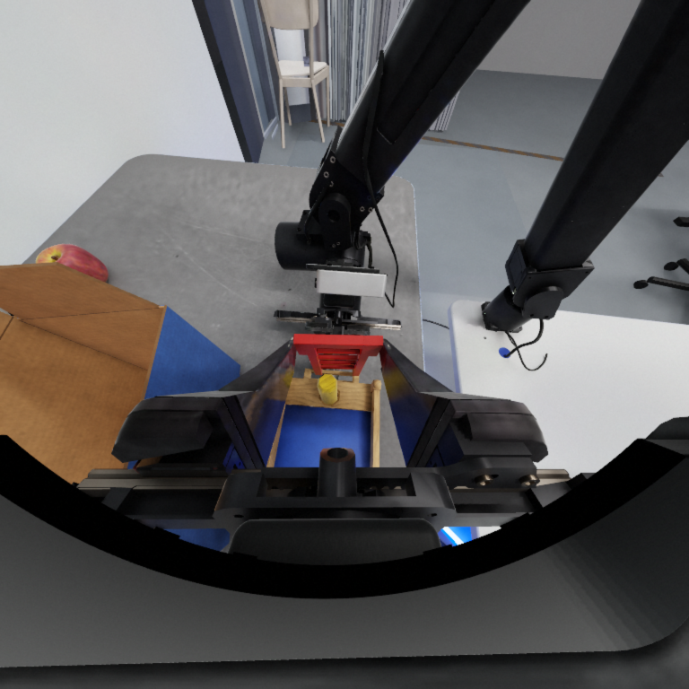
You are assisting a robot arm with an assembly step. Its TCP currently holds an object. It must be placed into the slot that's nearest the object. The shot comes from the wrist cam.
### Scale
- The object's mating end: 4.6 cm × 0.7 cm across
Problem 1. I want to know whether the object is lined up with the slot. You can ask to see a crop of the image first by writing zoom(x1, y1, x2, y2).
zoom(280, 310, 390, 420)
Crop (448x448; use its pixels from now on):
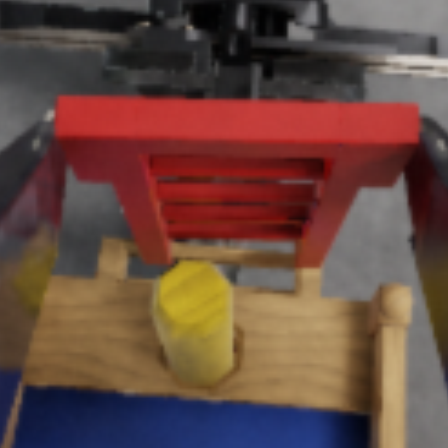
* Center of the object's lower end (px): (233, 257)
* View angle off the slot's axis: 17 deg
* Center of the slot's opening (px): (209, 270)
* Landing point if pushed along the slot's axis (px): (233, 266)
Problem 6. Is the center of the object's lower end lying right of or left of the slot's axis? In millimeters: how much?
6.5 mm right
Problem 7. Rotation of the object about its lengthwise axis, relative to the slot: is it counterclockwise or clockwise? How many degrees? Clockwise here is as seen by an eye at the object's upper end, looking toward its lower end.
4 deg counterclockwise
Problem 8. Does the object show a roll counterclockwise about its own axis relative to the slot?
Yes
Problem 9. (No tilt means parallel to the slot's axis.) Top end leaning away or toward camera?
toward
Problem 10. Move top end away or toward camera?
away
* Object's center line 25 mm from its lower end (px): (233, 235)
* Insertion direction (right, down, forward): [-0.03, 0.42, 0.90]
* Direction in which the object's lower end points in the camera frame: [-0.04, 0.34, 0.94]
